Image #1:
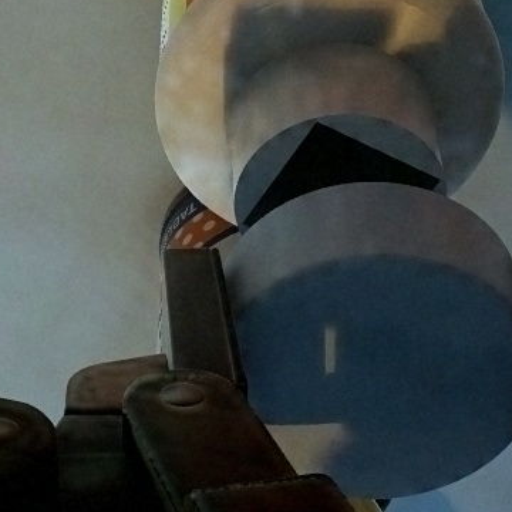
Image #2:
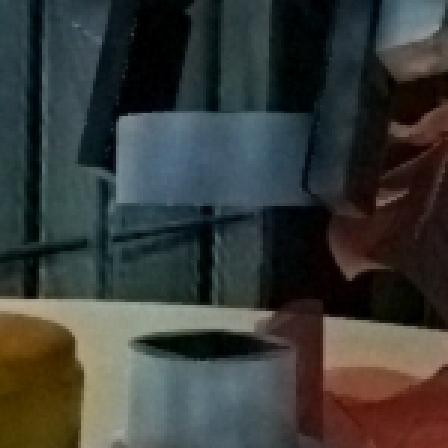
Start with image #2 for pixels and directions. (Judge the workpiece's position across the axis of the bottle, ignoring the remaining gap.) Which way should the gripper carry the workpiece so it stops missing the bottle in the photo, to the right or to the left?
It should carry it to the left.
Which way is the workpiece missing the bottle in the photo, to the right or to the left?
It's missing it to the right.
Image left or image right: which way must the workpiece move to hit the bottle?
Image left
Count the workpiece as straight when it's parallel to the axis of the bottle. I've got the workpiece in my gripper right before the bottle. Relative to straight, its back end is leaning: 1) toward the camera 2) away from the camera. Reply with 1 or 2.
2
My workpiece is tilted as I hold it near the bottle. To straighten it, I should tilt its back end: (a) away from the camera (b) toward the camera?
b
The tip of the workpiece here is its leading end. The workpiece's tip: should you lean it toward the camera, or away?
away
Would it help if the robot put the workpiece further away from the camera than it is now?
No
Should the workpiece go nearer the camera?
Yes
